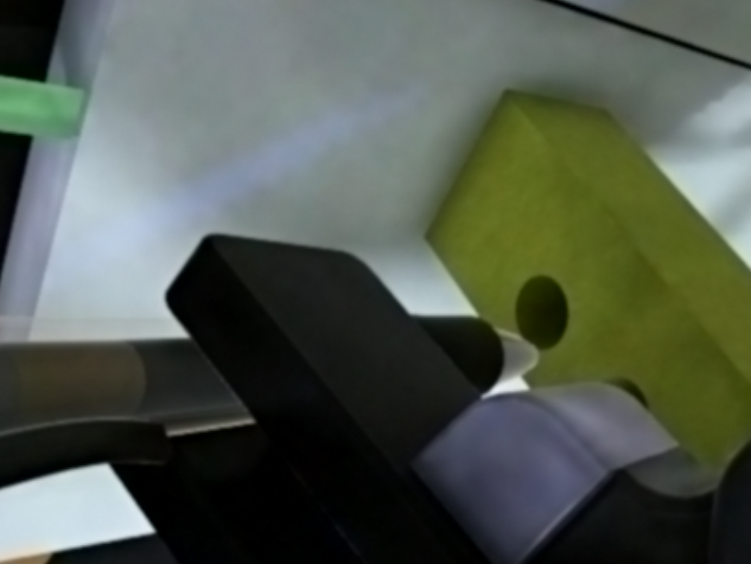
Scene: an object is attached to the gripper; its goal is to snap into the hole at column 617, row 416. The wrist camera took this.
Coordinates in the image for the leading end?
(527, 355)
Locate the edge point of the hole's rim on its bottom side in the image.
(622, 457)
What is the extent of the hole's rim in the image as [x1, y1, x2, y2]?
[587, 376, 650, 457]
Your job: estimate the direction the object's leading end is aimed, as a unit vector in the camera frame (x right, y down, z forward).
[0.42, -0.04, 0.91]
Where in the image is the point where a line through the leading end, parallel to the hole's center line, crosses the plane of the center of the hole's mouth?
(590, 350)
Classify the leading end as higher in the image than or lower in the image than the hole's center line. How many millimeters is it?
Higher, 11 mm
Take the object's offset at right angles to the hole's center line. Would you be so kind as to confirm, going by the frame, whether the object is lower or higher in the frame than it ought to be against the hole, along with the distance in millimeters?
Higher, 11 mm
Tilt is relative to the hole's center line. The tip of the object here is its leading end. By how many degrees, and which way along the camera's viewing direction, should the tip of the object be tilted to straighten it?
19° toward the camera
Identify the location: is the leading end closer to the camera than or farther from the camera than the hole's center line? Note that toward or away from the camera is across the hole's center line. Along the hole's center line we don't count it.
Farther
